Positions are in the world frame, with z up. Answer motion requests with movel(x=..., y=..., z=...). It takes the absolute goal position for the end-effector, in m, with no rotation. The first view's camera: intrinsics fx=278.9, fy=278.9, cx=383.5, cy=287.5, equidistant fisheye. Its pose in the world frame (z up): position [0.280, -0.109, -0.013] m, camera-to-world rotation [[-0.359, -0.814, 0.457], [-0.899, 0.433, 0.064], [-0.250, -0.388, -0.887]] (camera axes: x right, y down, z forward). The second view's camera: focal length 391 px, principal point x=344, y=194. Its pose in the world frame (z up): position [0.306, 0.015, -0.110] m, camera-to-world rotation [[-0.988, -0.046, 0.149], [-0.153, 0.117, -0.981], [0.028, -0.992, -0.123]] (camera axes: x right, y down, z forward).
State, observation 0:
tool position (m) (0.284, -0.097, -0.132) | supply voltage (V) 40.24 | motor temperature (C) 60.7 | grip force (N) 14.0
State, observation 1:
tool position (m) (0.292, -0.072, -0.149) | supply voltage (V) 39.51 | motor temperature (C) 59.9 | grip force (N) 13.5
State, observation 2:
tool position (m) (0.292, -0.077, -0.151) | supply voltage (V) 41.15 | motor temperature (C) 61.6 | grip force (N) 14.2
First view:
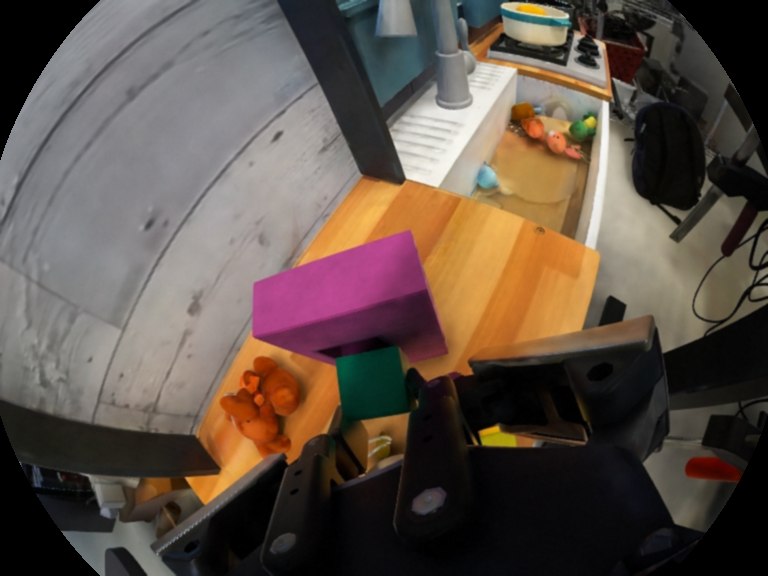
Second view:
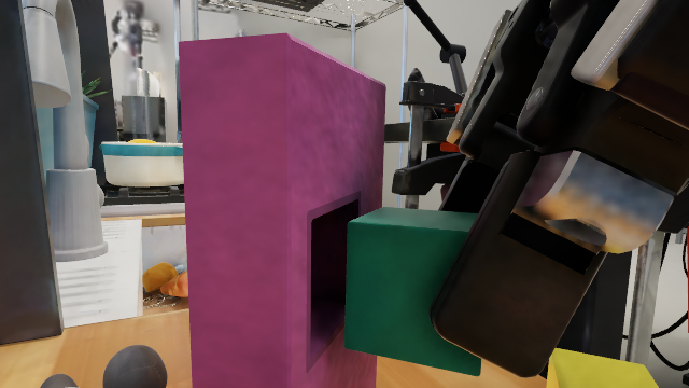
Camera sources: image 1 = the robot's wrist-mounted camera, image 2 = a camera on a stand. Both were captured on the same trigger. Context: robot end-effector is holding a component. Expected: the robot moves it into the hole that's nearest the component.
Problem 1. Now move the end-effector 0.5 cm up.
movel(x=0.292, y=-0.077, z=-0.146)
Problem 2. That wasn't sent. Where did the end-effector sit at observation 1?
(0.292, -0.072, -0.149)
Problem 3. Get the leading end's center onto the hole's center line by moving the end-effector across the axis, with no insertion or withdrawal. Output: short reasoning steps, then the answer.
Now at (0.292, -0.077, -0.151)
Move by (0.001, 0.007, 0.001)
x: 0.292 + 0.001 = 0.293
y: -0.077 + 0.007 = -0.070
z: -0.151 + 0.001 = -0.150
Answer: movel(x=0.293, y=-0.070, z=-0.150)
